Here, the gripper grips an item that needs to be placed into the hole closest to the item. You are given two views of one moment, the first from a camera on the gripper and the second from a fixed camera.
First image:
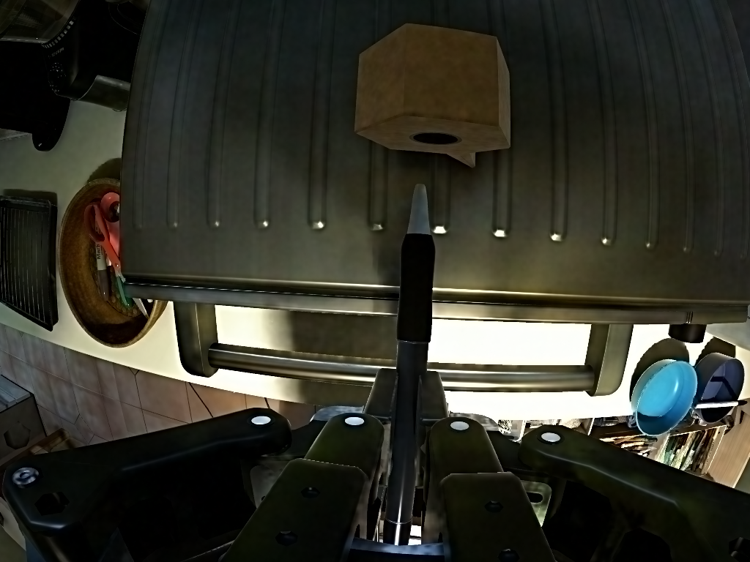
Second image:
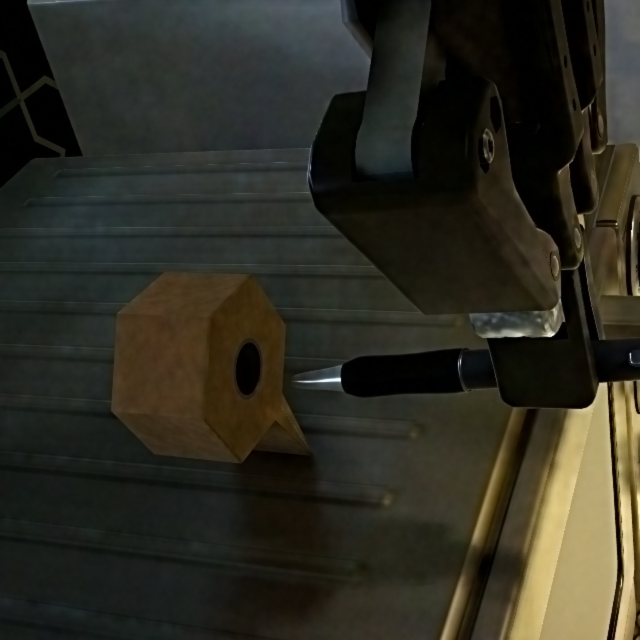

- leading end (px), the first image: (420, 184)
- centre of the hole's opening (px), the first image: (435, 138)
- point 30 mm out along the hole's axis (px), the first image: (431, 232)
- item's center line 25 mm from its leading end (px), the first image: (417, 264)
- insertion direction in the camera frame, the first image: [0.05, -0.99, -0.16]
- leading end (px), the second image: (293, 381)
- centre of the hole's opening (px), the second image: (248, 368)
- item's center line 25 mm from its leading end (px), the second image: (379, 375)
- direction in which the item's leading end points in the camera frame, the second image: [-0.88, 0.08, 0.47]
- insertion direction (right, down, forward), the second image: [-0.91, -0.04, 0.41]
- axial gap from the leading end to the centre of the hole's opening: 15.2 mm
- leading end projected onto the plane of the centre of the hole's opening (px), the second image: (241, 377)
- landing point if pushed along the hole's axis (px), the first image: (422, 137)
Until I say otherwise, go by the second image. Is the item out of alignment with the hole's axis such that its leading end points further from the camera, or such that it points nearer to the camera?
further
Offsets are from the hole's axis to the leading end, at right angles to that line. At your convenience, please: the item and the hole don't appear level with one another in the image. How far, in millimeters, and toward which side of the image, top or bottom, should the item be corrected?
Toward the top, 2.5 mm
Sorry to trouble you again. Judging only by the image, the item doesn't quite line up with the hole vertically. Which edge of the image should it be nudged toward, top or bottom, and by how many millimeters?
Top, 2.5 mm
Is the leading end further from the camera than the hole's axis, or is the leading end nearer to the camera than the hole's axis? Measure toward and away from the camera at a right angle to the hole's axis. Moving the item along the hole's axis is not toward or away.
nearer
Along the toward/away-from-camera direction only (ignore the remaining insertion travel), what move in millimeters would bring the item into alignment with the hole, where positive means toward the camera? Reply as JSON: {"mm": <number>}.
{"mm": -3.3}
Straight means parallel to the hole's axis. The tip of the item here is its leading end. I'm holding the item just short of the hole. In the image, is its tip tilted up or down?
Down
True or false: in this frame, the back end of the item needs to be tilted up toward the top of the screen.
False
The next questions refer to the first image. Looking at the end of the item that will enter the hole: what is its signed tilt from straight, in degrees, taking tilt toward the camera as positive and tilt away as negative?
-8°
